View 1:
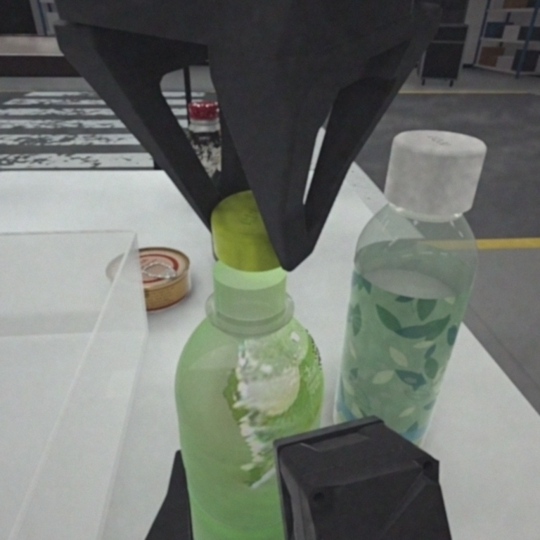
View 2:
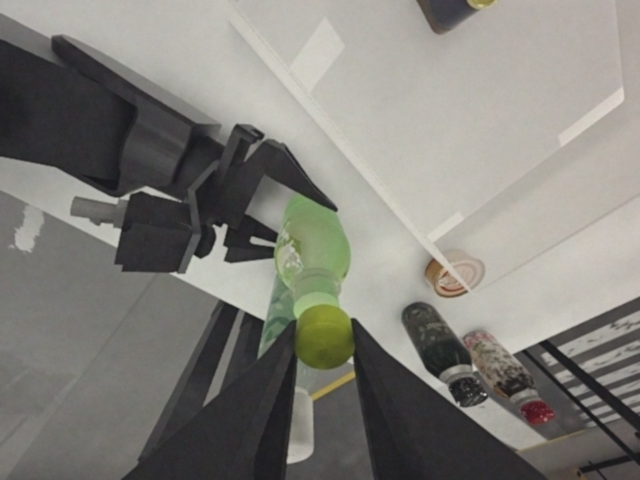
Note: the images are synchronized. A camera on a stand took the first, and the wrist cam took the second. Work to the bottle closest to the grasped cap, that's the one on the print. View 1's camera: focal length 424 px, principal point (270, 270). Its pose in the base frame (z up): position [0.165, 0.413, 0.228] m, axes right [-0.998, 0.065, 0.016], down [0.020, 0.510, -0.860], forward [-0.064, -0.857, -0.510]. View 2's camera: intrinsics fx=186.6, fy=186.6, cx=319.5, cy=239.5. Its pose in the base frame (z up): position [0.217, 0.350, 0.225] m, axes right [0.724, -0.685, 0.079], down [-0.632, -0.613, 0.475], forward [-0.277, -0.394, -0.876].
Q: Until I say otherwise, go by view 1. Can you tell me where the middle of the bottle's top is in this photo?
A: (249, 269)

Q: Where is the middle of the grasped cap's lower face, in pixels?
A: (256, 244)

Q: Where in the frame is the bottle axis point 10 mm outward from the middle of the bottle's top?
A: (249, 243)

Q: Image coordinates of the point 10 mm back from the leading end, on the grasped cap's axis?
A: (255, 220)

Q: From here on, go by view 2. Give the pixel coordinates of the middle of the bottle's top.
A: (316, 309)

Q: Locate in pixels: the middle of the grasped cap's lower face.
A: (323, 327)

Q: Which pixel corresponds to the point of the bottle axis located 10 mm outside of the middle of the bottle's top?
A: (318, 325)

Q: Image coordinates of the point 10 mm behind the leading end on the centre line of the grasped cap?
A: (324, 342)

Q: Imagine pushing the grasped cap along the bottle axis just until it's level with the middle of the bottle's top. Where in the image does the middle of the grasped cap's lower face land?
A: (323, 318)

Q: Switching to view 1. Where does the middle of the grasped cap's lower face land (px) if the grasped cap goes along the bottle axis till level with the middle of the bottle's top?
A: (256, 257)

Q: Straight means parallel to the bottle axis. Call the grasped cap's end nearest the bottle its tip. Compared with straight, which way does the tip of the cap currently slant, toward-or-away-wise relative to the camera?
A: Away from the camera

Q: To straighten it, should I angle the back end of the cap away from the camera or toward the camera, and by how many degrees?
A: Away from the camera, 10 degrees

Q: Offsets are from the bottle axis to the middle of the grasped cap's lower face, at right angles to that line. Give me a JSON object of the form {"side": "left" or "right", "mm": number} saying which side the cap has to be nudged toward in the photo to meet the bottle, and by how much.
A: {"side": "left", "mm": 3}

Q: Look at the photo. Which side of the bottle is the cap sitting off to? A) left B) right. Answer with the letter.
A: B

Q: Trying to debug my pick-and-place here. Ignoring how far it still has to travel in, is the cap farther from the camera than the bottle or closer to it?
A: Farther

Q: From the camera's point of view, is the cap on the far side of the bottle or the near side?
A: The far side

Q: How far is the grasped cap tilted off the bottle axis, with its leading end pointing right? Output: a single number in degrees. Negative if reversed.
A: +2

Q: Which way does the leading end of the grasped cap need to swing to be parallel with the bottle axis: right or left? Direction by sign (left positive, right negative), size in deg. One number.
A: +2
